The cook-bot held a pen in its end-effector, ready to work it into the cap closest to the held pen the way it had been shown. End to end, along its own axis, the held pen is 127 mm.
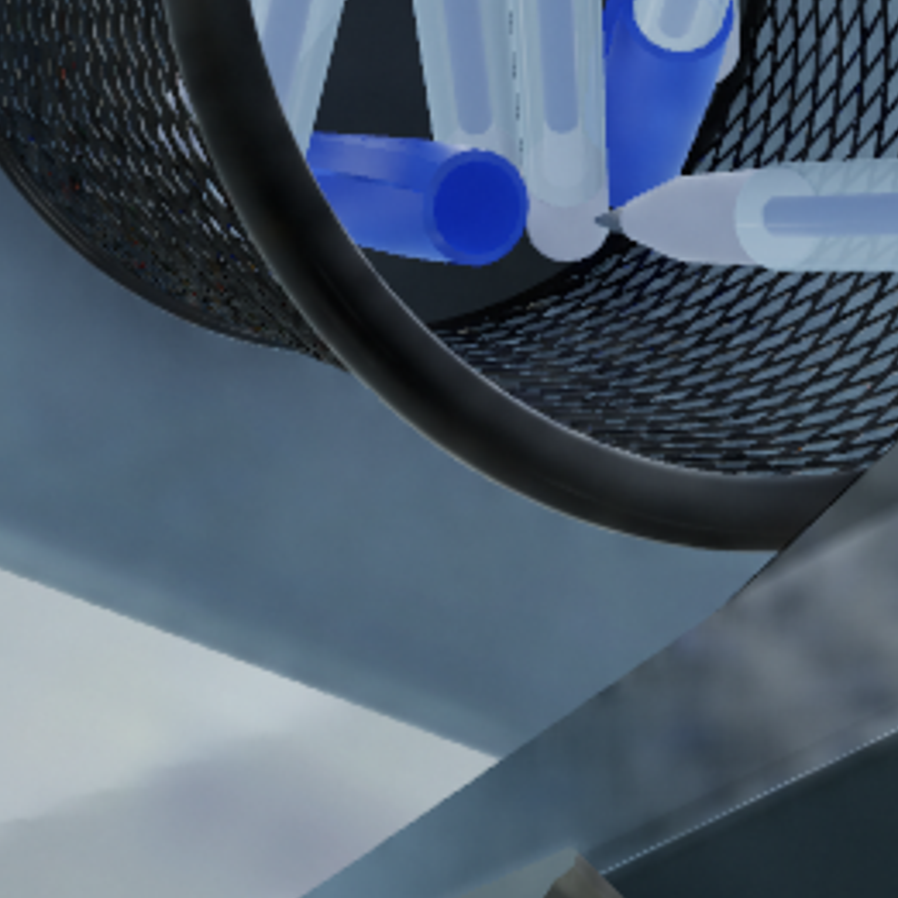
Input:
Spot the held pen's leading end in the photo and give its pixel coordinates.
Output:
(597, 220)
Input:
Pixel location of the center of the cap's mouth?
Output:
(476, 207)
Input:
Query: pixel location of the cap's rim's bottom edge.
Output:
(469, 254)
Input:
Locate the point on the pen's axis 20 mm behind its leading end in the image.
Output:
(740, 217)
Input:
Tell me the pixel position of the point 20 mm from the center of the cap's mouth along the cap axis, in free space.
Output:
(589, 225)
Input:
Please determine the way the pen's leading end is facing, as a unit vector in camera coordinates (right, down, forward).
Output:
[-0.61, 0.05, 0.79]
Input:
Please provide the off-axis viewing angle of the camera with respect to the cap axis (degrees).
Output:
25°
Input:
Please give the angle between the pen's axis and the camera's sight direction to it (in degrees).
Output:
31°
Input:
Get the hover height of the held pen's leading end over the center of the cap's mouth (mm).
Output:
15.0 mm
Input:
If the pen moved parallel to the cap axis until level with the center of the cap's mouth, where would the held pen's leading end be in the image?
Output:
(513, 207)
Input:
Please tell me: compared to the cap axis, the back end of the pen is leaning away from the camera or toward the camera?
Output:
Away
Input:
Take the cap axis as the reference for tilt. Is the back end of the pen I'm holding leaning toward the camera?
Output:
No.
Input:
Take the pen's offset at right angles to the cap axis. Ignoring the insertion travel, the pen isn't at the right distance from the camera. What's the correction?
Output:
Bring it closer to the camera.
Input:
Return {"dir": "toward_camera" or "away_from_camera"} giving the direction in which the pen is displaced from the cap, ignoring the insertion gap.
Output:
{"dir": "away_from_camera"}
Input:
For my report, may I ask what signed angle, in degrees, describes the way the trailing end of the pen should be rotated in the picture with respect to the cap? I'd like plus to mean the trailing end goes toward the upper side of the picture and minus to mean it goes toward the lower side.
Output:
-5°
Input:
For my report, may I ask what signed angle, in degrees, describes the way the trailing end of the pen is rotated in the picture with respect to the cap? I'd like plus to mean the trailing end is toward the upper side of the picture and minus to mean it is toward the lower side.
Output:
+5°
